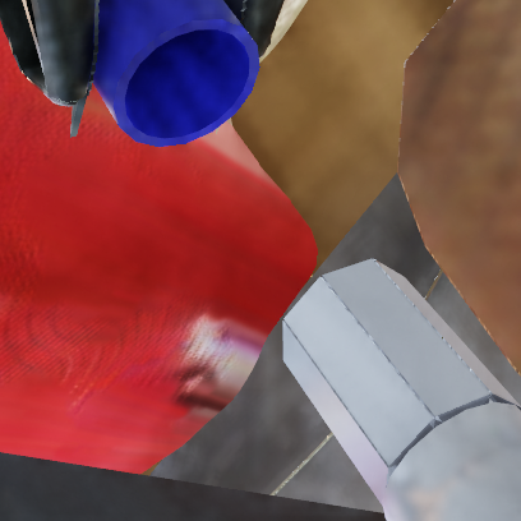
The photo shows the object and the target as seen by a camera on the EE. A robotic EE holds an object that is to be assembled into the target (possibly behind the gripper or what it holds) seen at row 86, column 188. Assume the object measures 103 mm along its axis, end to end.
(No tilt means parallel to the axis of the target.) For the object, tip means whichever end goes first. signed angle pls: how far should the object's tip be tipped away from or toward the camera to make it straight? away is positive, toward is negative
-14°
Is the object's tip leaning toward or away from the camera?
It's leaning away from the camera.
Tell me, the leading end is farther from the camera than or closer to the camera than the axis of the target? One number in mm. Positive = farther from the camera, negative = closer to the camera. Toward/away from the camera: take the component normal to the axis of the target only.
0.3
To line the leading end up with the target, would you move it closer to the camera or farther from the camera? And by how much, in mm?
Closer, 0.3 mm
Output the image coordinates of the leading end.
(344, 318)
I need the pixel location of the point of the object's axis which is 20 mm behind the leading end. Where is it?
(467, 473)
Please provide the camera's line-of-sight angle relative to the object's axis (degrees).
52 degrees
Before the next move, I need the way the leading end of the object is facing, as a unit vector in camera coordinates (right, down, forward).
[-0.45, -0.56, 0.69]
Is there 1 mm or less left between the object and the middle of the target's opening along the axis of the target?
No
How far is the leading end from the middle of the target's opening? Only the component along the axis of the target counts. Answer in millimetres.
34.2 mm
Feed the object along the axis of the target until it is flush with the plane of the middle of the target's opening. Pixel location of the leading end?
(188, 87)
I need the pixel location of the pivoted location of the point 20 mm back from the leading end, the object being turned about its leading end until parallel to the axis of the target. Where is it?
(466, 500)
